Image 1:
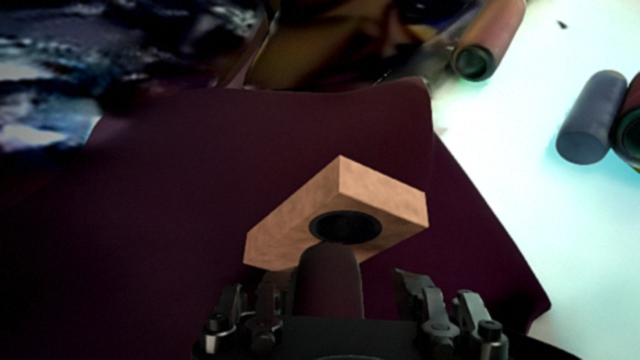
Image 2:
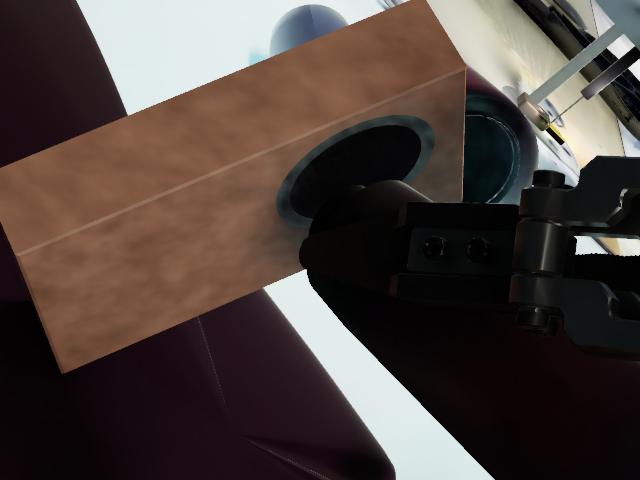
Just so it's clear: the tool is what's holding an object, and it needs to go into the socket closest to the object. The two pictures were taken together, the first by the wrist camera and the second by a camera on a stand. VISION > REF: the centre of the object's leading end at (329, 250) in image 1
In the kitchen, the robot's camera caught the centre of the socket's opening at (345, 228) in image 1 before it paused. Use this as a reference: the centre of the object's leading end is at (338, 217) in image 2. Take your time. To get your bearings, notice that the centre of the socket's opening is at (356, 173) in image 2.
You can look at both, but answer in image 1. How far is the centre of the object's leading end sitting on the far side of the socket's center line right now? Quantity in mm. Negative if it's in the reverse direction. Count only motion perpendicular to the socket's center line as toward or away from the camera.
6
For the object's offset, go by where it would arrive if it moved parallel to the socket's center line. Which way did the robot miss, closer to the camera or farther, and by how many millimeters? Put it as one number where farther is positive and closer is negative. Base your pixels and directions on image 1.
+6 mm
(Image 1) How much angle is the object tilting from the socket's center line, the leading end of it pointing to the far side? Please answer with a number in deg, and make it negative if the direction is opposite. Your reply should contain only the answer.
18
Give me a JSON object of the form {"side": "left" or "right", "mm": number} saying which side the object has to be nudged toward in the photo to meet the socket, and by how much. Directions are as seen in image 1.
{"side": "right", "mm": 9}
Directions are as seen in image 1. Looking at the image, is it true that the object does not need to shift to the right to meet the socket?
No
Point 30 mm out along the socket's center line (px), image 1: (344, 279)
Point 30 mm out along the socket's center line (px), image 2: (412, 273)
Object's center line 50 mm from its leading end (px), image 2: (481, 346)
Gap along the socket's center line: 11 mm
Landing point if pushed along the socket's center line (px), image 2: (318, 180)
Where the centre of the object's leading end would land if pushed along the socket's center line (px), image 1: (329, 233)
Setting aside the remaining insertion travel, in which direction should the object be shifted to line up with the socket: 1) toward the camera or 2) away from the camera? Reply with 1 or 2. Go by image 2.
2
